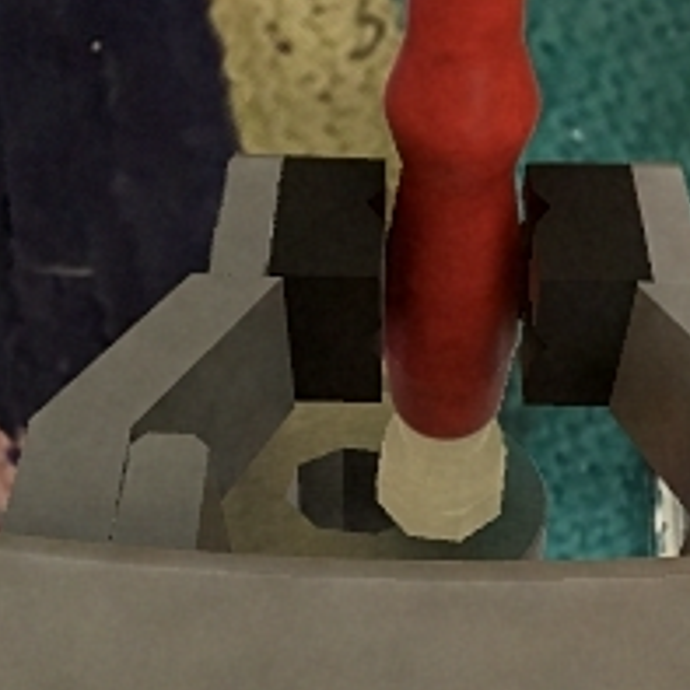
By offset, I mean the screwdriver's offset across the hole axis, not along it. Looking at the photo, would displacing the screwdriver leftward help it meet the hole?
Yes

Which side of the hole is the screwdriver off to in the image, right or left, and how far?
Right, 10 mm

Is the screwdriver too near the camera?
Yes

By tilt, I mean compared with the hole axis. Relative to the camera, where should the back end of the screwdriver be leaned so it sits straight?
Away from the camera

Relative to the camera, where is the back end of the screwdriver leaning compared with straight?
Toward the camera

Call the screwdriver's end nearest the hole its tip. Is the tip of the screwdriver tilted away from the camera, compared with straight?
Yes
